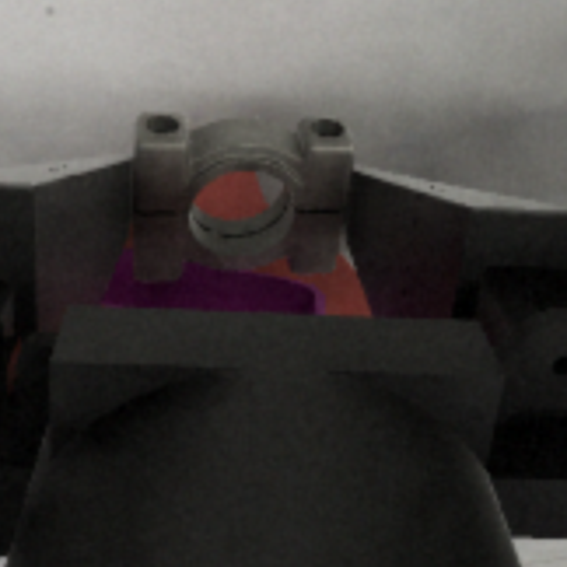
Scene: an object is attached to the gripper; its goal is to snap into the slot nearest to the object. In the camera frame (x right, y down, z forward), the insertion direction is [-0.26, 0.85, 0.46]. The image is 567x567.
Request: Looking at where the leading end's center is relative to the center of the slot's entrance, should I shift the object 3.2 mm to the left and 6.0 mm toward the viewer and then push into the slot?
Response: Not yet. Tilt the object's back end 9° to the right, pivoting on its leading end. Turn it 8° clockwise, as seen from its back end. Then make that move, and push it straight in.
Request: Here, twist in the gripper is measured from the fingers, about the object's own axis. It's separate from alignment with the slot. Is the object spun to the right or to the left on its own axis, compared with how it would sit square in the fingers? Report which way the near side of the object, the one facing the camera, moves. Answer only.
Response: Right
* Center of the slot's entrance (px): [210, 292]
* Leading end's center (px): [232, 263]
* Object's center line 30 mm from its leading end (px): [242, 160]
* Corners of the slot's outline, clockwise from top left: [107, 246], [313, 285], [318, 341], [93, 301]
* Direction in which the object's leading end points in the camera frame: [-0.10, 0.88, 0.46]
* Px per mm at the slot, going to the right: 4.2
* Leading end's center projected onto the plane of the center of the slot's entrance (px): [227, 280]
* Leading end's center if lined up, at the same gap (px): [215, 276]
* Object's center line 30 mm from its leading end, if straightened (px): [263, 164]
